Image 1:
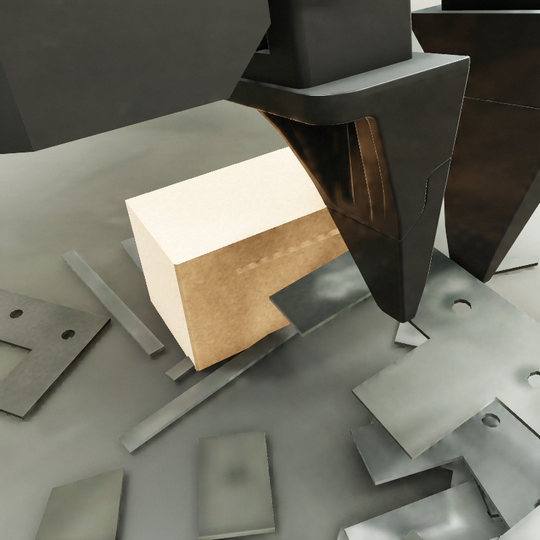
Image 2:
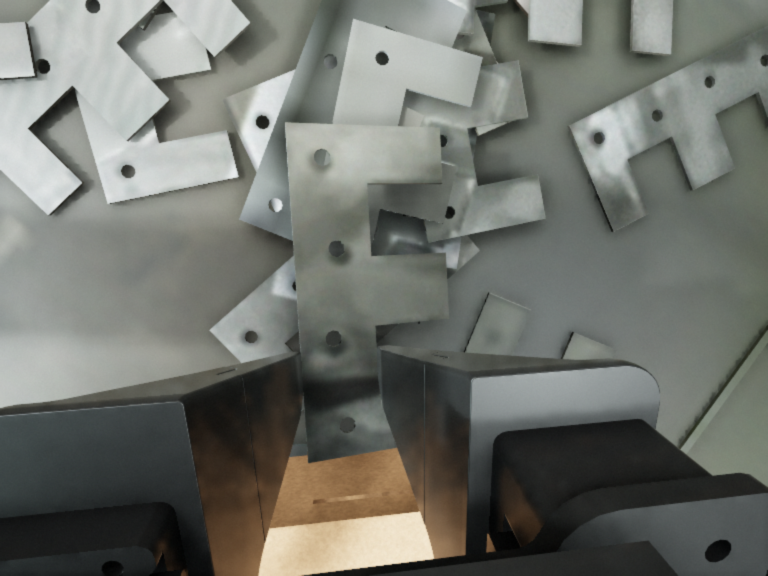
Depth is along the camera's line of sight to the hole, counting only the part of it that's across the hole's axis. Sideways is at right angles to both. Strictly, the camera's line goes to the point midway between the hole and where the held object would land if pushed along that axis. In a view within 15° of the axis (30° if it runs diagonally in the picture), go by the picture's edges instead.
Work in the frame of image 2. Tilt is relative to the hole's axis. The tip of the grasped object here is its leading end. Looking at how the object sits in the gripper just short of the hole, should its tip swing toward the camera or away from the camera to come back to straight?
Its tip should swing 2° away from the camera.
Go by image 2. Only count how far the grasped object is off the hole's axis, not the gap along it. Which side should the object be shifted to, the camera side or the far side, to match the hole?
The far side, 5.9 mm.
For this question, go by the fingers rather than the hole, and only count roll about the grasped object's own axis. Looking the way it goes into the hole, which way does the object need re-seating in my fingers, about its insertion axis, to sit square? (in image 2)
Clockwise
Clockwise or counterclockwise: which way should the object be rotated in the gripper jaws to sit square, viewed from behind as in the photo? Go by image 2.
Clockwise
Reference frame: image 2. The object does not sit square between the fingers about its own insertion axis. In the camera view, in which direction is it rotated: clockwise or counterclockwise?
Counterclockwise
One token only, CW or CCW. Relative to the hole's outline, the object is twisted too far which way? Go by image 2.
CCW
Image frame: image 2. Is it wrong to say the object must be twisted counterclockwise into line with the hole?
Yes
